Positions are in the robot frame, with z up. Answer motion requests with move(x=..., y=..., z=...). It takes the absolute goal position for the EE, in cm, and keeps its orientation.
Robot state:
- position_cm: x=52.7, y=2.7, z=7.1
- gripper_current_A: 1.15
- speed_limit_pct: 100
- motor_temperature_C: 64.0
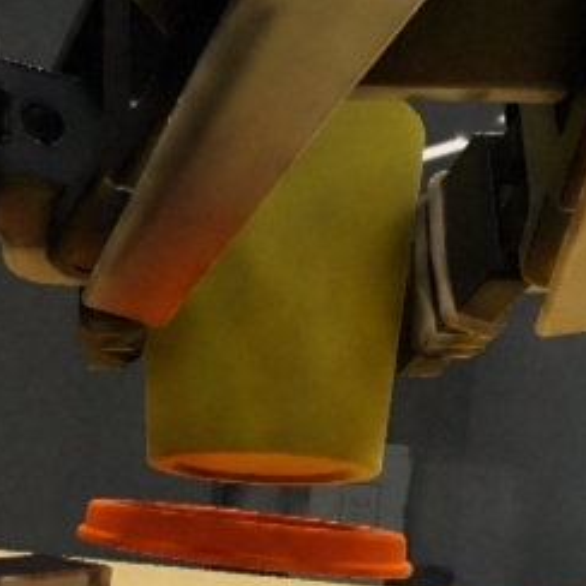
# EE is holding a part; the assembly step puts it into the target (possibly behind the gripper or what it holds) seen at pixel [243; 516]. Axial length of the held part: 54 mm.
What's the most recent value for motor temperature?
64.0 C
